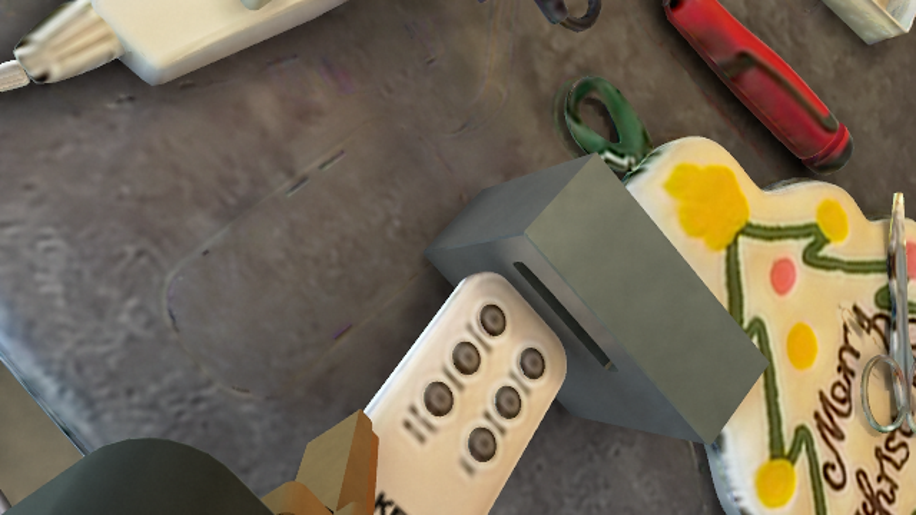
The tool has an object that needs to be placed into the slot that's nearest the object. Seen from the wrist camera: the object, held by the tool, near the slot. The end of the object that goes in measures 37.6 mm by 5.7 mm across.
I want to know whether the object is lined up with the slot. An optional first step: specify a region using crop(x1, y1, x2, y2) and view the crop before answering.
crop(260, 75, 700, 515)
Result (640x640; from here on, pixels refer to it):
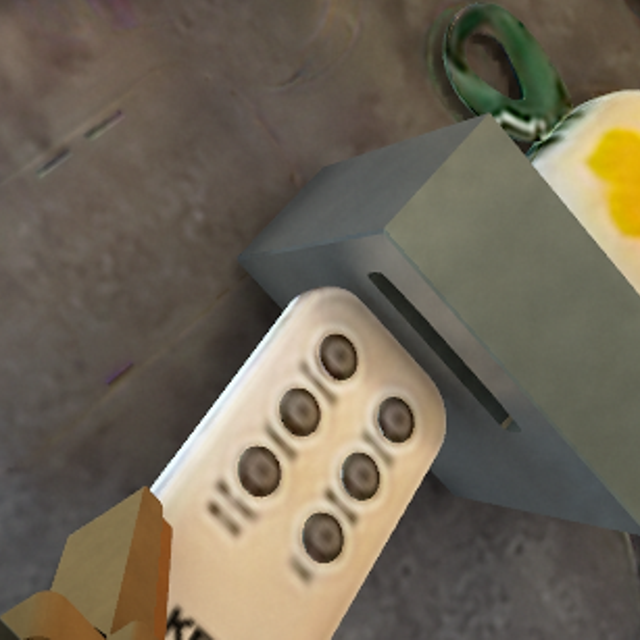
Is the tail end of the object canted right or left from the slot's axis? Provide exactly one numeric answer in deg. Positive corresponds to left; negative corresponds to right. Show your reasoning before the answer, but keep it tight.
Leading end at (390, 341)
50 mm back along its center line: (243, 561)
If it were straight, that would be at (201, 557)
The difference has a component of 35.1 px right
At about 6.34 px/mm, that's 35.1 / 6.34 = 5.5 mm
Its tail end leans asin(5.5 / 50) = 6° that way, so its leading end points left
=> -6
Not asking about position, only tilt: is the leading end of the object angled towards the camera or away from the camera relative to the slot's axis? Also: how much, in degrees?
away, 16 degrees
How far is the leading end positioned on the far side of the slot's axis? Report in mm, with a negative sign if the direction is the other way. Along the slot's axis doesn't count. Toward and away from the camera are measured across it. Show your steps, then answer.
Leading end at (390, 341), slot at (446, 354)
Gap along the axis ≈ 1.7 mm
Pushed straight in, it lands at (395, 334)
Its miss has a component of 17.8 px away from the camera
Scale that way ≈ 2.0 px/mm
Offset = 17.8 / 2.0 = 8.9 mm
=> 8.9
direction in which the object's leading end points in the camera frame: [0.50, -0.64, 0.58]
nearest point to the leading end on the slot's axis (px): (440, 361)
